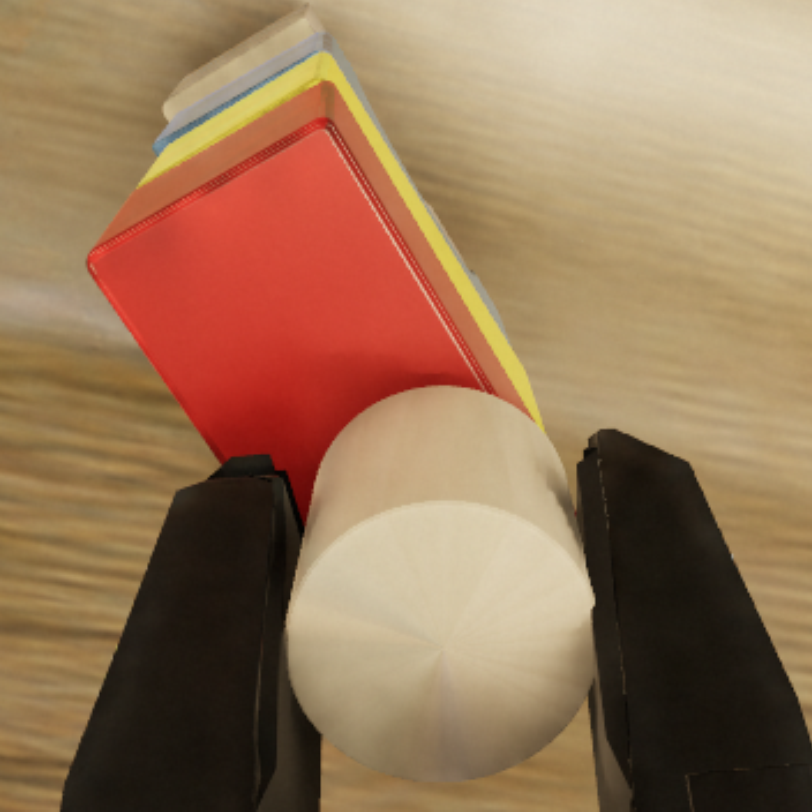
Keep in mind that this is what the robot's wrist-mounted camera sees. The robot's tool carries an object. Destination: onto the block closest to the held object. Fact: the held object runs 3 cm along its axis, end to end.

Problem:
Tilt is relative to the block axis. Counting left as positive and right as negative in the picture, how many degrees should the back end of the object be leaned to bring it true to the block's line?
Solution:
-3°
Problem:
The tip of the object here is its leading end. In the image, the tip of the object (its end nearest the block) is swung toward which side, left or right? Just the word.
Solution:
right
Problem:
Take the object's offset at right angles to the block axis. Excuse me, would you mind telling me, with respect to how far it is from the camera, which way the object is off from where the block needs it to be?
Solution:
Too far from the camera
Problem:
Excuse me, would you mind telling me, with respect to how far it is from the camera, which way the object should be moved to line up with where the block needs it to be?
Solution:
Nearer the camera
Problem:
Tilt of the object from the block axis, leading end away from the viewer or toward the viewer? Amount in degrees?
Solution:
1 degree away
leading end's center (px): (441, 504)
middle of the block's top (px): (351, 419)
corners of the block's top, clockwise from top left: (73, 258), (328, 113), (598, 563), (371, 688)
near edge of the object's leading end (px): (433, 384)
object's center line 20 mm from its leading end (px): (442, 592)
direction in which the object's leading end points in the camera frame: [-0.05, -0.25, 0.97]
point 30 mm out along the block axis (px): (351, 548)
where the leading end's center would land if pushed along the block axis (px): (440, 499)
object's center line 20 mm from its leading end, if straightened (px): (455, 595)
